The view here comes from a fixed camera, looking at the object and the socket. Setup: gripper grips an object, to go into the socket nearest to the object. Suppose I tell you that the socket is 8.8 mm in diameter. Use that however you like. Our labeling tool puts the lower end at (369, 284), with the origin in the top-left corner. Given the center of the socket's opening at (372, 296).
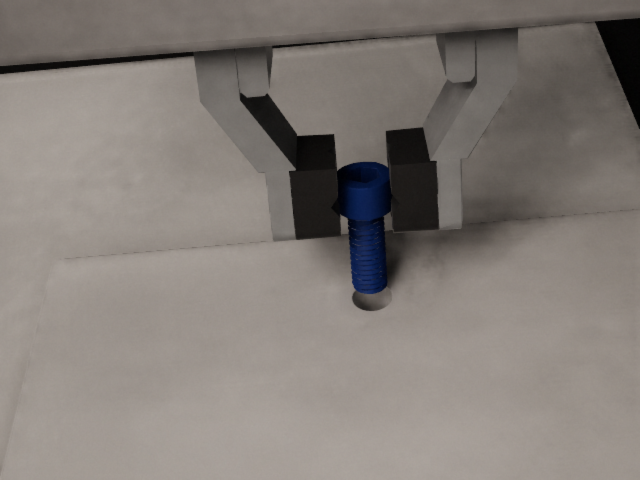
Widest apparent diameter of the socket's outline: 40 px
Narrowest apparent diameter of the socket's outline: 27 px
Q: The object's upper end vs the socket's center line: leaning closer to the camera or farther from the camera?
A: Farther
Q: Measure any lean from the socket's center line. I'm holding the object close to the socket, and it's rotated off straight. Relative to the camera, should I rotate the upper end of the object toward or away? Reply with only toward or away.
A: toward
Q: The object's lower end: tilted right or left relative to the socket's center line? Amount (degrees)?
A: Left, 1 deg
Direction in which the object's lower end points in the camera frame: [0.07, 0.85, 0.51]
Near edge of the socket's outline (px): (373, 310)
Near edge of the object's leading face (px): (370, 294)
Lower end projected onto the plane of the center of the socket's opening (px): (370, 289)
